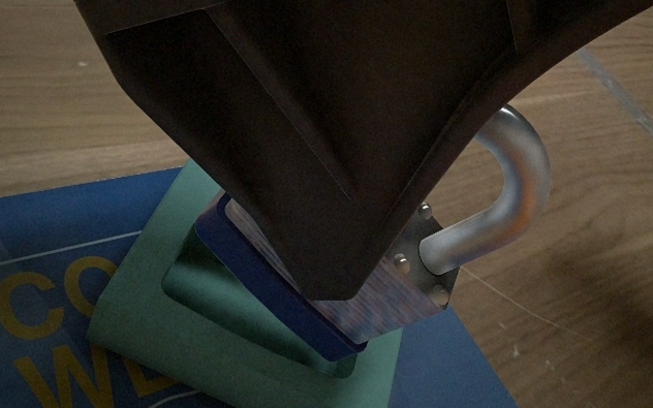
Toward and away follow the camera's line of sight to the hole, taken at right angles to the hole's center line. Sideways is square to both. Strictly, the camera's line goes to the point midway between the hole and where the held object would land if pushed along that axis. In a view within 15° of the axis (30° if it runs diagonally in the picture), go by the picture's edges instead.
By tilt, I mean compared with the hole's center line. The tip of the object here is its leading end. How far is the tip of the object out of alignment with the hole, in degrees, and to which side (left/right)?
18.3 degrees, left
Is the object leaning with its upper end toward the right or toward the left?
Its upper end is leaning toward the right.
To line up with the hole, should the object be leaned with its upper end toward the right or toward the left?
Its upper end should be leaned toward the left.
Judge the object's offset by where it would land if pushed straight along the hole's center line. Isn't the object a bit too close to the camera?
No
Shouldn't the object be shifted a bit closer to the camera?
Yes
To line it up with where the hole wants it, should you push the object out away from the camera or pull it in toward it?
Pull in
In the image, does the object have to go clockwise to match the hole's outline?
No.
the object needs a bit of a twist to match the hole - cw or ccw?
ccw
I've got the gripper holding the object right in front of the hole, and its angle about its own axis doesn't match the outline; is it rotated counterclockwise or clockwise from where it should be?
It's rotated 7.9° clockwise from where it should be.
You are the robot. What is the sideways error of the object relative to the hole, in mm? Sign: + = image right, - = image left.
-1.8 mm
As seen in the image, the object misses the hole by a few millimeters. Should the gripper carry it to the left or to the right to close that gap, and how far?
To the right, 1.8 mm
